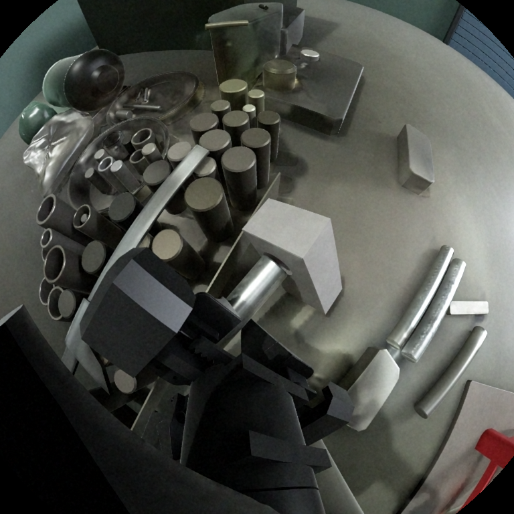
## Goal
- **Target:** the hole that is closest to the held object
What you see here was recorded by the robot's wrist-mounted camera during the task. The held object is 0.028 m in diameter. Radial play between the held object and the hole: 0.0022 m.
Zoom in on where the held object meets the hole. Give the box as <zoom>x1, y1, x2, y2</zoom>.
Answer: <zoom>210, 230, 320, 340</zoom>
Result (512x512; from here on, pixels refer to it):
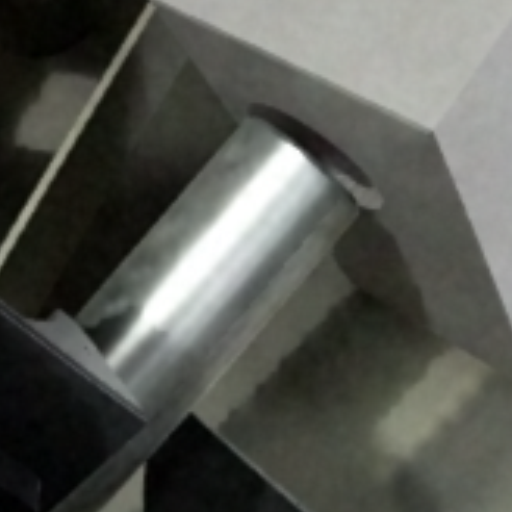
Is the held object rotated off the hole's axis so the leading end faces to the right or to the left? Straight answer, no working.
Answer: right
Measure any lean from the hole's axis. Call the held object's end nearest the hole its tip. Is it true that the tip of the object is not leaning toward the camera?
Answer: No
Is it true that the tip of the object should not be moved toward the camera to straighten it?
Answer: Yes
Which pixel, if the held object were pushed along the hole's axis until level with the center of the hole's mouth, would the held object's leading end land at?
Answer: (314, 151)
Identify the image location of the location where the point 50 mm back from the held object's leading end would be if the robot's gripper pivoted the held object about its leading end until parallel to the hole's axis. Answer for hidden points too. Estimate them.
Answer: (144, 371)
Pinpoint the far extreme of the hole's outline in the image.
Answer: (302, 171)
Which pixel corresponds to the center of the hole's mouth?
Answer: (313, 156)
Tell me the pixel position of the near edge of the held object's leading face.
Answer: (311, 154)
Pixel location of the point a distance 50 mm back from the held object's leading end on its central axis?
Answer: (135, 360)
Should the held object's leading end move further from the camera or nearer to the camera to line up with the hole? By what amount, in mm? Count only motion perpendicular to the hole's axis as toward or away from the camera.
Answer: Hard to tell from this view: somewhere between 1.0 mm further and 12.0 mm further. I'd look again from closer, or from another side.
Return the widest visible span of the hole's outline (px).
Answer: 167 px
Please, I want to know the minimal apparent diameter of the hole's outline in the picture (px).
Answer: 41 px
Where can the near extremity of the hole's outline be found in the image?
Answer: (327, 139)
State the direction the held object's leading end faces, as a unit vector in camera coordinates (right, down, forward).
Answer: [0.65, -0.76, 0.08]
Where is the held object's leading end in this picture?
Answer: (306, 161)
